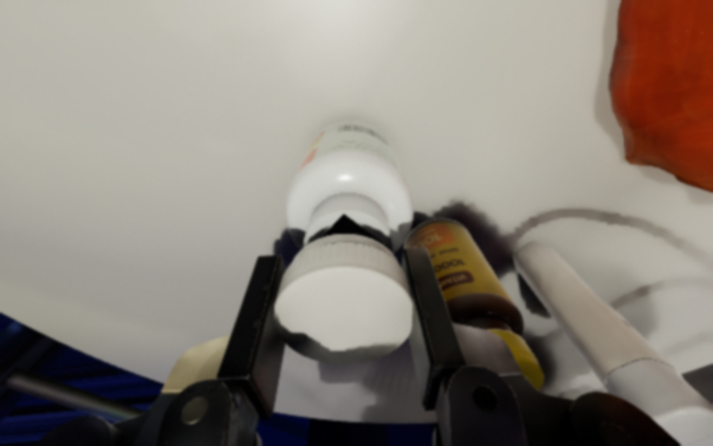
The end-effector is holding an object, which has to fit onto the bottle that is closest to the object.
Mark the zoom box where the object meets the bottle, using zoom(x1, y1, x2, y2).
zoom(260, 170, 460, 370)
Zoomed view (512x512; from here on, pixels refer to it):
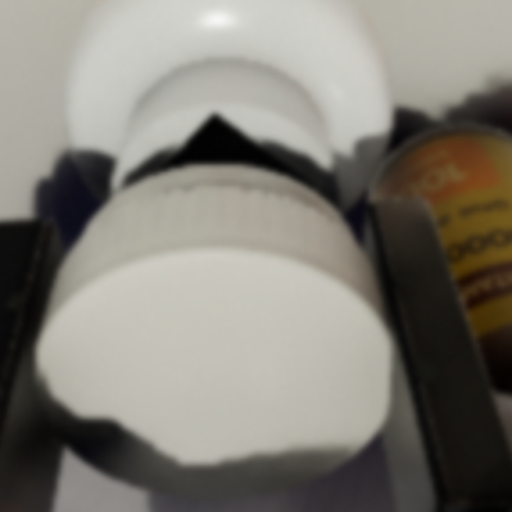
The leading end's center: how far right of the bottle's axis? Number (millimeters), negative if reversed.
0
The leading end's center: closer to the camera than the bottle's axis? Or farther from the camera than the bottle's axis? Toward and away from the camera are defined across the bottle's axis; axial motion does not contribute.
farther
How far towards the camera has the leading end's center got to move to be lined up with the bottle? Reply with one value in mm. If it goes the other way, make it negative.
3
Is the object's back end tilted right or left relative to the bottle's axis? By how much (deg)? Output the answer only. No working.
1° right
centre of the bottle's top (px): [225, 204]
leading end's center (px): [218, 283]
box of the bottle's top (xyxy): [112, 105, 339, 290]
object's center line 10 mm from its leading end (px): [217, 344]
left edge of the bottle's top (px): [109, 200]
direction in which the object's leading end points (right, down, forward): [-0.02, -0.52, 0.85]
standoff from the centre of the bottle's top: 13 mm
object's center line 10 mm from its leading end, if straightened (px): [215, 343]
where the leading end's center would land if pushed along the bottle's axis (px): [221, 223]
